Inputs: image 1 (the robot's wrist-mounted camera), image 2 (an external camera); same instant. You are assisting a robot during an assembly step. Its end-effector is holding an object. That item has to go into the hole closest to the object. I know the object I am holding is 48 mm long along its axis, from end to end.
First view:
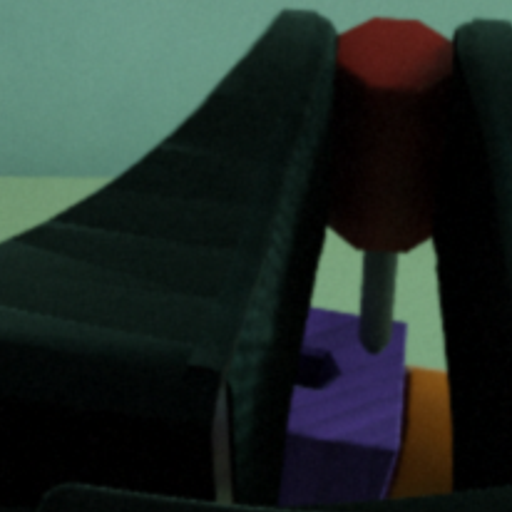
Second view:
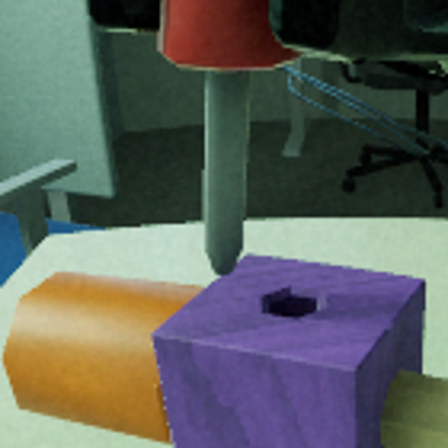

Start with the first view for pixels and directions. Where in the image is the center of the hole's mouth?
[309, 367]
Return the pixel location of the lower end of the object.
[373, 349]
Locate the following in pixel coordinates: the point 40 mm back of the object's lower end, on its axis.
[390, 109]
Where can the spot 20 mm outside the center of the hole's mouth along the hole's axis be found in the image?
[331, 262]
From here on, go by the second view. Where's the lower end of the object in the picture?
[223, 272]
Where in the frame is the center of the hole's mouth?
[293, 301]
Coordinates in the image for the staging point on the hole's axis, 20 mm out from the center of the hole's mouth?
[283, 127]
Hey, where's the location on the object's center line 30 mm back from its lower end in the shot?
[233, 1]
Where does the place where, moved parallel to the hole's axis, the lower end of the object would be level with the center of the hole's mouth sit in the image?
[226, 300]
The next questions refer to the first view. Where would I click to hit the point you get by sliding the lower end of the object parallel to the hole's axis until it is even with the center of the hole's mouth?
[369, 366]
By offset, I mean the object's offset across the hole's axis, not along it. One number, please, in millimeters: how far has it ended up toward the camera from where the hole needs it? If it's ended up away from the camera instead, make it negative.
-2.5 mm
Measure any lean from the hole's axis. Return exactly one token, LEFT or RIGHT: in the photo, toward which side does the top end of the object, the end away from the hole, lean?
LEFT
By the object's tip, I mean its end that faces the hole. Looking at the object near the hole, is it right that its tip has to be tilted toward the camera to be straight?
Yes
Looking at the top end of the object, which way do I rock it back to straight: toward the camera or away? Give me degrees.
Away from the camera, 2.0°
